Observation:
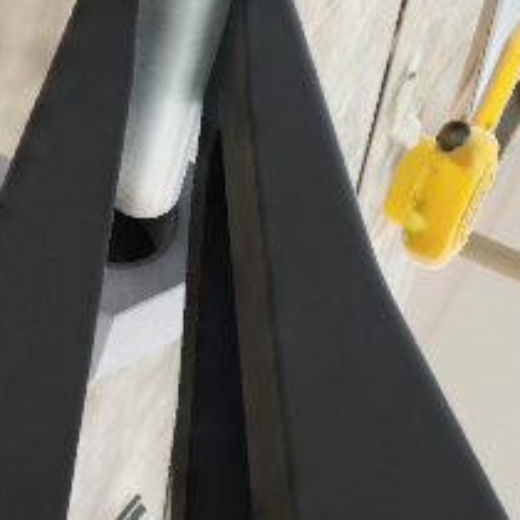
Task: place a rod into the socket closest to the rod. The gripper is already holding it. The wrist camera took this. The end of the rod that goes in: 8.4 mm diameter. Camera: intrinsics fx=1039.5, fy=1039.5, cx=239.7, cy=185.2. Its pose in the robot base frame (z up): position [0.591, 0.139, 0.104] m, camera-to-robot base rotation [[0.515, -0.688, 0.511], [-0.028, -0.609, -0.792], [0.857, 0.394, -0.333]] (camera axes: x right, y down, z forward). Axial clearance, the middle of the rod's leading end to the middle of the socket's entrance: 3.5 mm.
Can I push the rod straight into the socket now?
No. Swing the rod's tail end 2.0° right and 3.2° towards the camera, pivoting on its leading end. Shift the rod 1.8 mm left and 1.8 mm towards the camera. Then guide it straight in.
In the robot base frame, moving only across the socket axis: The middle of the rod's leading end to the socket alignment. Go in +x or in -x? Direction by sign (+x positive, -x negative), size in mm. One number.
-2.3
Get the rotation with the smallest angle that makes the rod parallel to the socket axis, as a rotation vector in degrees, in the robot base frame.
[3, -1, 2]
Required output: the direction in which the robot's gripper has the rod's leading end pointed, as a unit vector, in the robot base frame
[-0.04, -0.97, -0.24]
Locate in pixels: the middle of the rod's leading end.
(141,189)
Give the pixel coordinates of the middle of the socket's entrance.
(117,212)
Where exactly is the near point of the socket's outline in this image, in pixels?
(102,261)
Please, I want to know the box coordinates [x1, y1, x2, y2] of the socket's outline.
[61, 163, 172, 263]
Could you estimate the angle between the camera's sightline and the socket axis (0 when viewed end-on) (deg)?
27.5°
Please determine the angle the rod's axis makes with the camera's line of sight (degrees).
32.3°
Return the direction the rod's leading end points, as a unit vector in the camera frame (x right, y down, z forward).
[-0.20, 0.52, 0.83]
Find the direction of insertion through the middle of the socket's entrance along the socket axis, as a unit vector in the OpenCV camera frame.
[-0.23, 0.47, 0.86]
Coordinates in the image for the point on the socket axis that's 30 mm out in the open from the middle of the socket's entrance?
(159,63)
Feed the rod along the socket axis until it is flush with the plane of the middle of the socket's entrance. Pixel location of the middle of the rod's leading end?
(136,203)
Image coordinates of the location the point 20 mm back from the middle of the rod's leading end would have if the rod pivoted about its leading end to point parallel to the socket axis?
(171,92)
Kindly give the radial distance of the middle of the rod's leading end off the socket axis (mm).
2.6 mm
